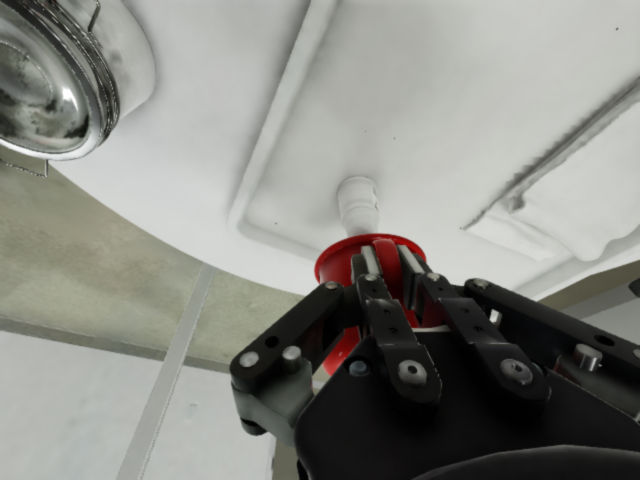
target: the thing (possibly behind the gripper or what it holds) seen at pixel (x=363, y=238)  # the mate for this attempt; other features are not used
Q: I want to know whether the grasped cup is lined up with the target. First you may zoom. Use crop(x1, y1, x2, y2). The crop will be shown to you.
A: crop(260, 200, 440, 380)
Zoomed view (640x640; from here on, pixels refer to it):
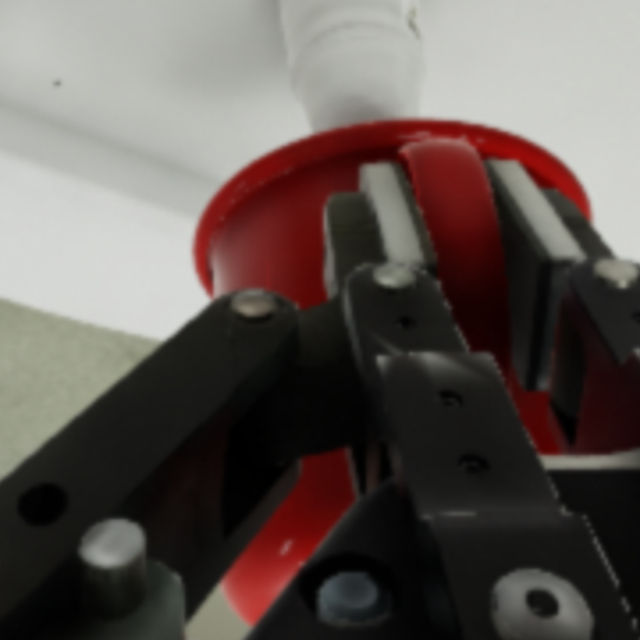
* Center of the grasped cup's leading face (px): [386, 241]
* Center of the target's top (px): [366, 137]
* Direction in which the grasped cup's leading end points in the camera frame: [0.00, -0.76, 0.65]
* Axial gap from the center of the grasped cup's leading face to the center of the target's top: 35 mm
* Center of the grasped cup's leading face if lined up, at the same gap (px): [379, 242]
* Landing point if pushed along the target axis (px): [372, 136]
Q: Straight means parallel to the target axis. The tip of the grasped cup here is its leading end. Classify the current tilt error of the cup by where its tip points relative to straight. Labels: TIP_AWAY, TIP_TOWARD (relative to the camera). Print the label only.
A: TIP_TOWARD
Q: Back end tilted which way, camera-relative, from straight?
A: Away from the camera.
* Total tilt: 4°
